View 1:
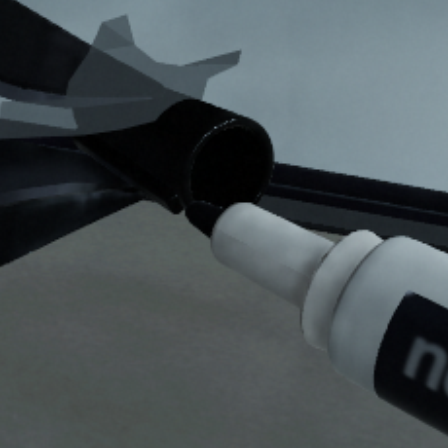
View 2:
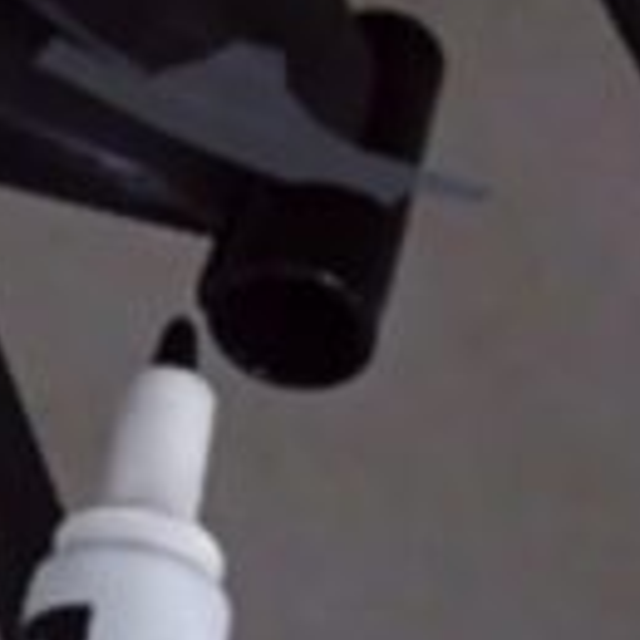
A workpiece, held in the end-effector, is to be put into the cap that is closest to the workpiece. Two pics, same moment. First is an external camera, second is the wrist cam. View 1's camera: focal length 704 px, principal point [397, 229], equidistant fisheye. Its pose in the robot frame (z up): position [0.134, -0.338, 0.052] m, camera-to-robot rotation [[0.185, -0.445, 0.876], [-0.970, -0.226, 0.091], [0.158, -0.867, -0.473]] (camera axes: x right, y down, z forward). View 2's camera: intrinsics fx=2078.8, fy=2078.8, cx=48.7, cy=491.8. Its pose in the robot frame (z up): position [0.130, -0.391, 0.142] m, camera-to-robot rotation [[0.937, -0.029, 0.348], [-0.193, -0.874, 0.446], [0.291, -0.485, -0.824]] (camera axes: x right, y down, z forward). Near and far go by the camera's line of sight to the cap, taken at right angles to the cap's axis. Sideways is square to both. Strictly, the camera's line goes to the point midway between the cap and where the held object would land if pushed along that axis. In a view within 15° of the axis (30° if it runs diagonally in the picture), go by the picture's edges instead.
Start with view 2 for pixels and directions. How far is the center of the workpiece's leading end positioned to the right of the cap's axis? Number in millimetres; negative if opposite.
-8.3
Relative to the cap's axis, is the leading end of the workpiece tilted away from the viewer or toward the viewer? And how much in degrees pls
4° toward
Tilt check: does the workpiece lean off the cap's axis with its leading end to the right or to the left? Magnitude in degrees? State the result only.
8° left
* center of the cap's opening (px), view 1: [231, 173]
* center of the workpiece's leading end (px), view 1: [188, 207]
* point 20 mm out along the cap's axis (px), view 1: [342, 233]
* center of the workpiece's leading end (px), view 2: [183, 320]
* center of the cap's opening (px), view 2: [288, 330]
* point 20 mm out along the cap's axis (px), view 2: [226, 511]
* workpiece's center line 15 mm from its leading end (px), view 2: [154, 469]
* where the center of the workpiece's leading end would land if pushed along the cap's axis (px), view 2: [192, 297]
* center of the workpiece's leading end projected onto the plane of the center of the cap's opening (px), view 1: [176, 199]
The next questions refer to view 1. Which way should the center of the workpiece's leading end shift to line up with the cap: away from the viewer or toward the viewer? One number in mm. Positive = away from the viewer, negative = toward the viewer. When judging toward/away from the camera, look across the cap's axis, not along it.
+5.5
